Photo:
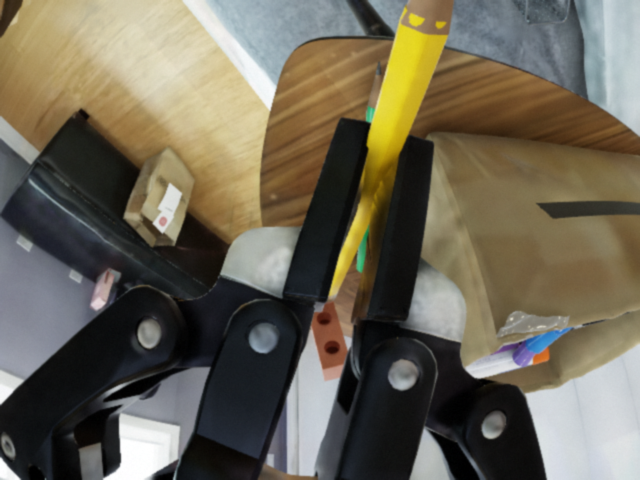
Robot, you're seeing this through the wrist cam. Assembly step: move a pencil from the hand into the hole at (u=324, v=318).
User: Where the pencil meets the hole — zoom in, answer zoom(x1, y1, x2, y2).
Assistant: zoom(290, 250, 390, 350)
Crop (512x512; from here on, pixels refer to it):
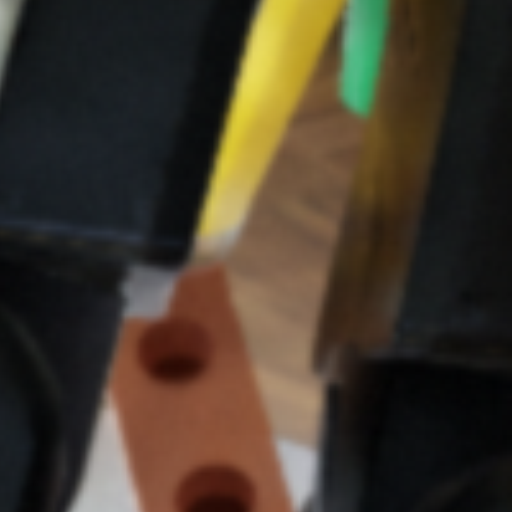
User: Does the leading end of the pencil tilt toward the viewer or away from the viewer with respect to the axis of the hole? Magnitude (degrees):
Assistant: away, 12°
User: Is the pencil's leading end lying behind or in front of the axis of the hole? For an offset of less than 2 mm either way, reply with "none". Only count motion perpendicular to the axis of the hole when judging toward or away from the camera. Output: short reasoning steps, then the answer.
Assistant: Leading end at [190, 249], hole at [175, 349]
Gap along the axis ≈ 11.3 mm
Pushed straight in, it lands at [193, 293]
Its miss has a component of 55.1 px away from the viewer
Scale that way ≈ 8.38 px/mm
Offset = 55.1 / 8.38 = 6.6 mm
=> behind
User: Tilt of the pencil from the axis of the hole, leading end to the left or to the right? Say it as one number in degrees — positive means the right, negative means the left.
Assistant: -6
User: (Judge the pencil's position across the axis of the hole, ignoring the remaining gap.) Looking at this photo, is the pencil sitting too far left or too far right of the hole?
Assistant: It's sitting too far right.
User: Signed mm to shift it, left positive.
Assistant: 2.5 mm
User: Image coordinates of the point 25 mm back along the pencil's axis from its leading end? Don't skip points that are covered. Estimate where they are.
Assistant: [215, 182]
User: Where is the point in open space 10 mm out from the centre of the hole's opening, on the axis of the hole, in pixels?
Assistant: [171, 313]
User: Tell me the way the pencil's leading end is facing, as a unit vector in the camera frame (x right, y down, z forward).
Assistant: [-0.07, 0.41, 0.91]
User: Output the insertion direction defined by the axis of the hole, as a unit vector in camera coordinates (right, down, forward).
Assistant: [0.05, 0.58, 0.81]
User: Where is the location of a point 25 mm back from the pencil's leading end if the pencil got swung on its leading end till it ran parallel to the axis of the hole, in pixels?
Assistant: [182, 132]
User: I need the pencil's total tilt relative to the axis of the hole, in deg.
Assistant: 13°
